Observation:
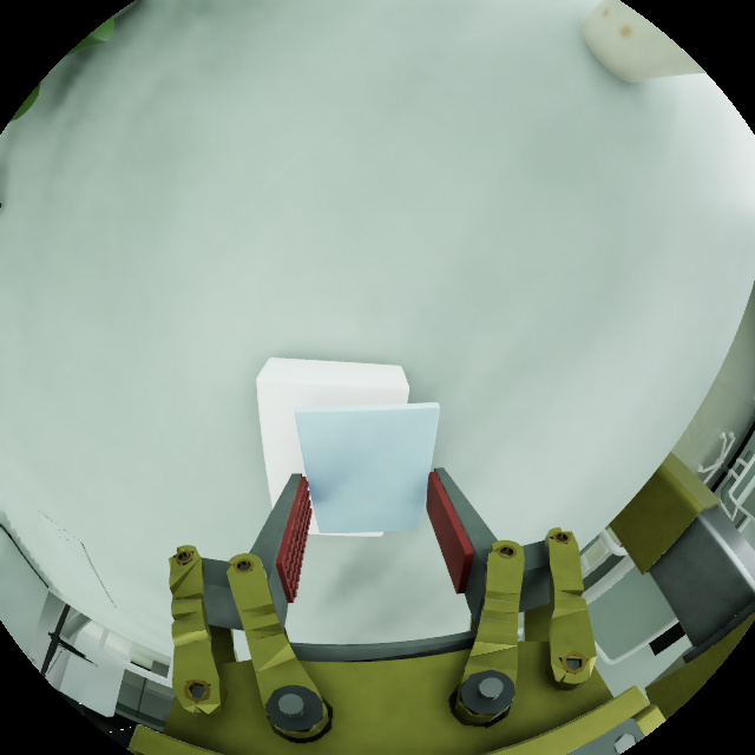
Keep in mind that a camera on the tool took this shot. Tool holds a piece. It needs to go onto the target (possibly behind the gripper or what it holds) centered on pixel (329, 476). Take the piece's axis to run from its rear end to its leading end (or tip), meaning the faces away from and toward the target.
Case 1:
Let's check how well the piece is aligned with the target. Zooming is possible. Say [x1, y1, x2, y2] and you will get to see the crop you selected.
[210, 190, 590, 570]
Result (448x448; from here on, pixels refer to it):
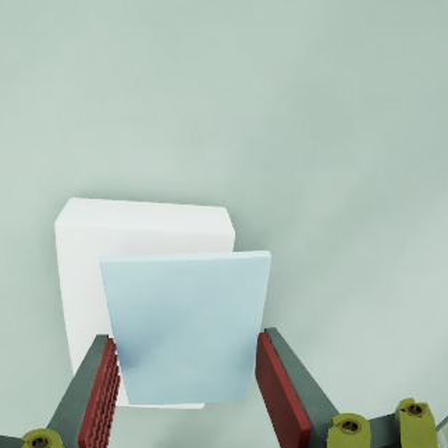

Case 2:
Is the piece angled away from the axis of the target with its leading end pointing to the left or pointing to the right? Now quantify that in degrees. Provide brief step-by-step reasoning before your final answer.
Leading end at (186, 340)
10 mm back along its center line: (188, 360)
If it were straight, that would be at (188, 358)
The difference has a component of 0.1 px to the left
At about 2.68 px/mm, that's 0.1 / 2.68 = 0.0 mm
Its rear end leans asin(0.0 / 10) = 0° that way
Answer: 0 degrees

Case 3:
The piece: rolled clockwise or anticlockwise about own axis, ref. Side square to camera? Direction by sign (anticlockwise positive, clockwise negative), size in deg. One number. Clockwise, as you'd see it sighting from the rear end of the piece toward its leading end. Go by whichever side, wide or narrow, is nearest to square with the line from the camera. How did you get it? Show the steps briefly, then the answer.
Across its leading end, its midline runs from (116, 341) to (256, 336)
Square to the camera, that would run from (116, 343) to (256, 335)
So it's rolled about 2° clockwise
Answer: -2

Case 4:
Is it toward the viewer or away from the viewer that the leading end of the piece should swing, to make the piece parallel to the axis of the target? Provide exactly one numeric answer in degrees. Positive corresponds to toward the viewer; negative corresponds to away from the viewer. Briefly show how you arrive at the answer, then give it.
If it were straight, the piece would be seen about 44° from end-on
It's seen about 48° from end-on
Its rear end leans 48 - 44 = 4° away from the viewer, so its leading end points toward the viewer
Answer: -4

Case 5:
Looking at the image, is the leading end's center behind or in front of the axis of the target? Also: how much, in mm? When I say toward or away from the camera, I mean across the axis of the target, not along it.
in front, 7.9 mm

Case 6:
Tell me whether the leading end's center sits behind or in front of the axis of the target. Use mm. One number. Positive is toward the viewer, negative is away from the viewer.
+7.9

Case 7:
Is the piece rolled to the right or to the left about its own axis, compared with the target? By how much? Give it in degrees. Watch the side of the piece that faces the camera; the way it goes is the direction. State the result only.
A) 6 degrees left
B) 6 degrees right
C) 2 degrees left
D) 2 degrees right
A
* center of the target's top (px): (141, 337)
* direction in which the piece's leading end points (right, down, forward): [-0.07, -0.49, 0.87]
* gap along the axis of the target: 9.9 mm
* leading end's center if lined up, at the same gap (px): (139, 354)
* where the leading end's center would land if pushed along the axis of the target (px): (185, 324)
